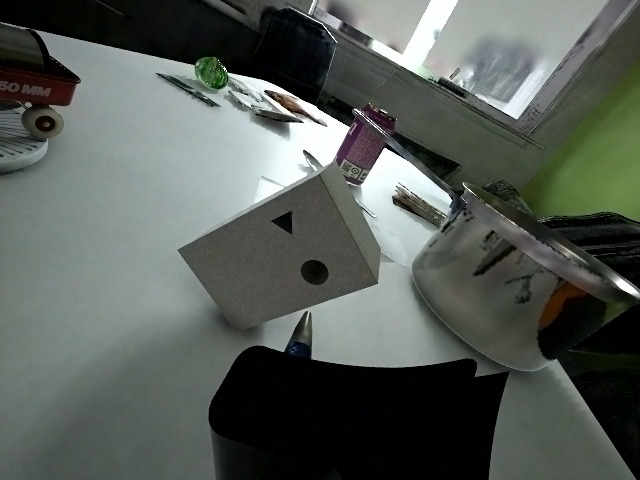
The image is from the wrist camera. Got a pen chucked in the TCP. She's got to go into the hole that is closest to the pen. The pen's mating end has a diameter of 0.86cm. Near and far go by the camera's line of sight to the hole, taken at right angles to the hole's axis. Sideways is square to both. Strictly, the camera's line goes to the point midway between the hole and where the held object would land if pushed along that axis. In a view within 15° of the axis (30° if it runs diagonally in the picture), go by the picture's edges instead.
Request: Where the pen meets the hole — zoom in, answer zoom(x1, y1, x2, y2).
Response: zoom(250, 200, 430, 380)
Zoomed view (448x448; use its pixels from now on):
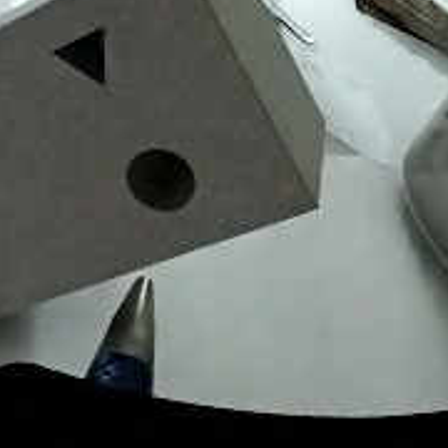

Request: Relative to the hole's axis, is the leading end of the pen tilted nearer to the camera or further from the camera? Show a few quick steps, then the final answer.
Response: If it were straight, the pen would be seen about 41° from end-on
It's seen about 49° from end-on
Its tail end leans 49 - 41 = 8° further from the camera, so its leading end points nearer to the camera
So: Nearer

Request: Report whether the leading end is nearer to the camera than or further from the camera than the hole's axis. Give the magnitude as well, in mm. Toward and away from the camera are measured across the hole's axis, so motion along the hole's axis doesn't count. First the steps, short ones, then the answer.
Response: Leading end at [144, 282], hole at [160, 180]
Gap along the axis ≈ 34.3 mm
Pushed straight in, it lands at [194, 162]
Its miss has a component of 31.4 px nearer to the camera
Scale that way ≈ 4.78 px/mm
Offset = 31.4 / 4.78 = 6.6 mm
So: Nearer, 6.6 mm
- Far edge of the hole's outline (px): [148, 207]
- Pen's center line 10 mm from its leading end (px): [129, 344]
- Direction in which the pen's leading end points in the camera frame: [0.15, -0.54, 0.82]
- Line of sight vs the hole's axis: 33 degrees
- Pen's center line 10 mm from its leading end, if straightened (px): [122, 333]
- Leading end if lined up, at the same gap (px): [101, 303]
